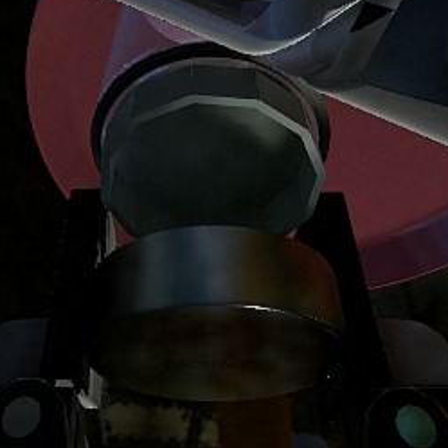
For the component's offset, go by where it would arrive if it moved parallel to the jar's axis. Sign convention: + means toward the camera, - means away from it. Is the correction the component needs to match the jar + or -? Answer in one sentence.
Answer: The correction is +.

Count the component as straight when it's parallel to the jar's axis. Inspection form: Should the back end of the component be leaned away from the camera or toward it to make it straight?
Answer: The back end should be leaned 8° toward the camera.

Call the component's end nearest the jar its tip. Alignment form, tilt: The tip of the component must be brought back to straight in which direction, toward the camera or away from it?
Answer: The tip must be brought back 8° away from the camera.

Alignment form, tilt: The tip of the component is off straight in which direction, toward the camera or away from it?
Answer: The tip is off straight by 8° toward the camera.
